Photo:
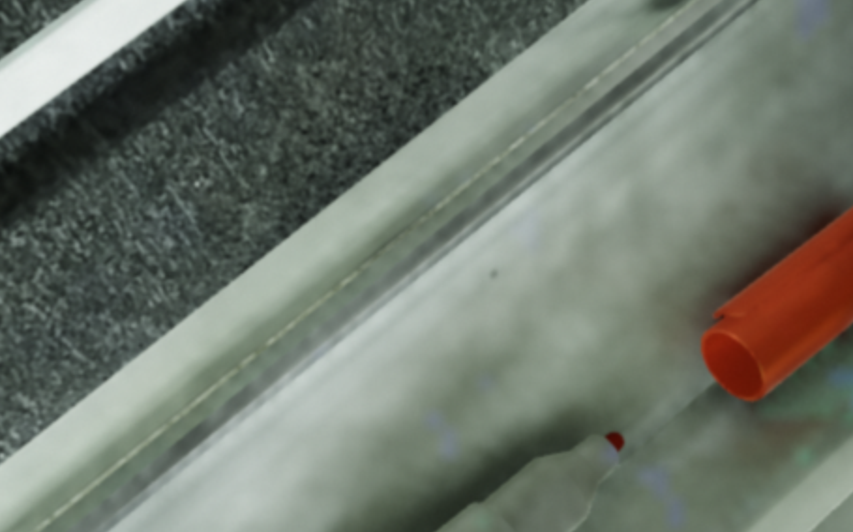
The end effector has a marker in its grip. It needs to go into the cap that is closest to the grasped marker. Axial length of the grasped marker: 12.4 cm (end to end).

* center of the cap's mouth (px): (732, 365)
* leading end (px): (620, 436)
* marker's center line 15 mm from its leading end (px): (562, 486)
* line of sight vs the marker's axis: 61°
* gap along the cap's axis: 25.0 mm
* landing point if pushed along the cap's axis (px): (719, 359)
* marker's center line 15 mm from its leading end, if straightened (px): (557, 485)
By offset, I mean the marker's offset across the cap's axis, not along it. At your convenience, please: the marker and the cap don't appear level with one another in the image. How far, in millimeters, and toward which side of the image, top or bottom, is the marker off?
Toward the top, 2.4 mm
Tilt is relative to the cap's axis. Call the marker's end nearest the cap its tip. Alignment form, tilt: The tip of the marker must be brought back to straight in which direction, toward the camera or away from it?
The tip must be brought back 6° toward the camera.
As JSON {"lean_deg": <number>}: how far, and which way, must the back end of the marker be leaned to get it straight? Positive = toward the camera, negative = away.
{"lean_deg": -6}
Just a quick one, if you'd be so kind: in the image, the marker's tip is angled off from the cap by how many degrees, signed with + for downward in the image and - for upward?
-3°
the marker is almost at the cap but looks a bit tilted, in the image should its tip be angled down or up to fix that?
its tip should be angled down.
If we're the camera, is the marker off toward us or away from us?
away from us
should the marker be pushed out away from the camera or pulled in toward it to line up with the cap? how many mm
pulled in toward the camera, 2.2 mm
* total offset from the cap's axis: 3.2 mm
